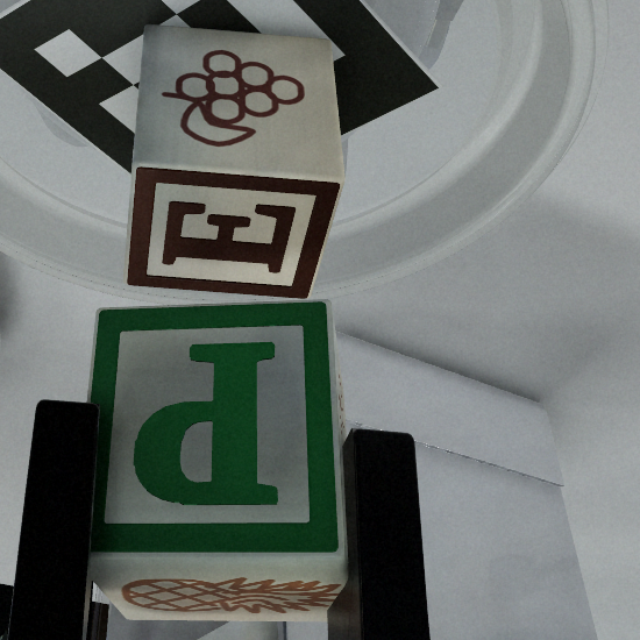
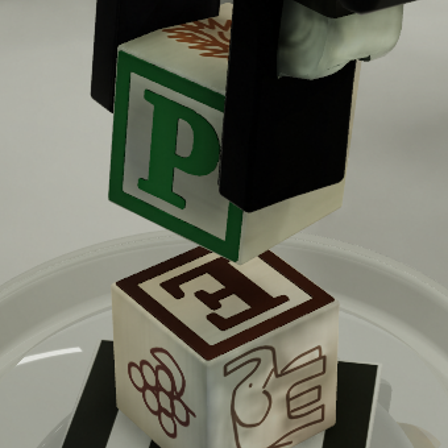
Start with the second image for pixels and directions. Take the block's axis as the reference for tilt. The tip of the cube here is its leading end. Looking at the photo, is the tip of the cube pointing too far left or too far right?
It's pointing too far left.
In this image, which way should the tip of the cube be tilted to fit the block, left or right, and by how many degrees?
Right, 5 degrees
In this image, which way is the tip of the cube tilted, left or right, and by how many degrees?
Left, 5 degrees
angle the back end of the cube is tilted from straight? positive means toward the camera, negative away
-4°
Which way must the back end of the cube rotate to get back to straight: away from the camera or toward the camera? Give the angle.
Toward the camera, 4°
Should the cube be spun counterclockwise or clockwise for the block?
Clockwise
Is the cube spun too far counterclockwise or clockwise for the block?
Counterclockwise
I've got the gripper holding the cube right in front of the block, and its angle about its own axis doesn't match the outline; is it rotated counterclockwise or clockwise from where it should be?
It's rotated 14° counterclockwise from where it should be.
